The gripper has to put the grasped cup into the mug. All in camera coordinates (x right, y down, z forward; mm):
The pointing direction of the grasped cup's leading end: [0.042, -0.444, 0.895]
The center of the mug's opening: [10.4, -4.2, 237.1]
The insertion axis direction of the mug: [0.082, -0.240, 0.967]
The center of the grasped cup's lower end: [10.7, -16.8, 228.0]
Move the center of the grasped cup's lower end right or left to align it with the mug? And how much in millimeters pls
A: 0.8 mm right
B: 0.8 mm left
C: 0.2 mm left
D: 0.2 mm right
B
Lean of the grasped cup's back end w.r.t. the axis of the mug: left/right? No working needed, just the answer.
Right
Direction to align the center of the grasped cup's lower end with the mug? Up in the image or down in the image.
Down
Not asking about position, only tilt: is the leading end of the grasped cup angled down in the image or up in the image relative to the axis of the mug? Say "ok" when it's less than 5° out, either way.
Up
